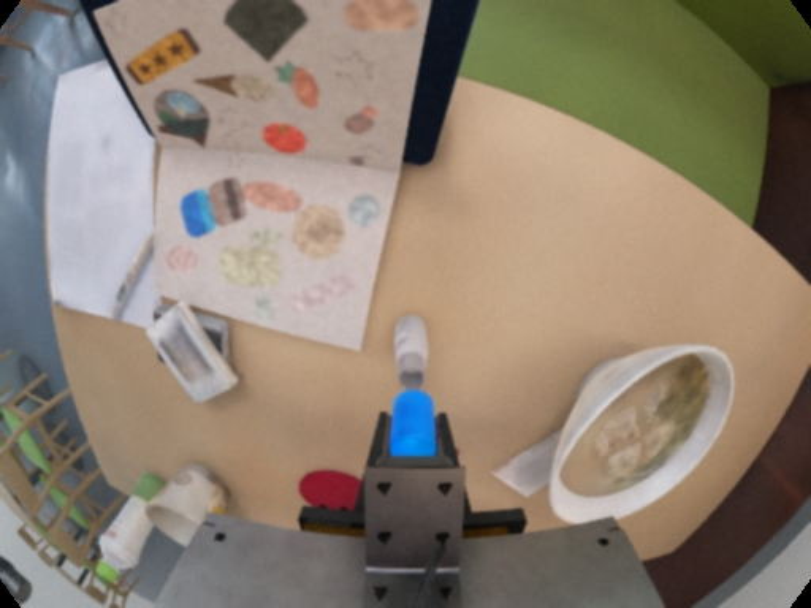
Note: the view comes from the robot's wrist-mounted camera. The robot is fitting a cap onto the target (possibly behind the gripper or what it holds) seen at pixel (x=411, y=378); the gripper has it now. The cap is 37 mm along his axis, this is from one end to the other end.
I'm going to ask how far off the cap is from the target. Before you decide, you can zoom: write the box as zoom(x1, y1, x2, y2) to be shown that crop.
zoom(330, 320, 490, 480)
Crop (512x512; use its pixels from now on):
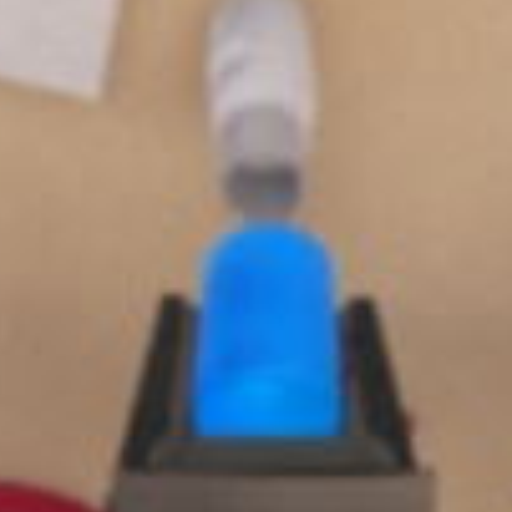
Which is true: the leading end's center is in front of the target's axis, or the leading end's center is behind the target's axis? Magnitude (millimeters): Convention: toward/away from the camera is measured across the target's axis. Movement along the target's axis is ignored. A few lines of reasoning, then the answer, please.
Leading end at (268, 274), target at (263, 188)
Gap along the axis ≈ 24.5 mm
Pushed straight on, it lands at (266, 202)
Its miss has a component of 13.5 px away from the viewer
Scale that way ≈ 4.07 px/mm
Offset = 13.5 / 4.07 = 3.3 mm
Final answer: 3.3 mm behind
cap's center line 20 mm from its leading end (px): (267, 349)
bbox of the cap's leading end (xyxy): [203, 224, 332, 321]
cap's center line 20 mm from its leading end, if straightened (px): (269, 344)
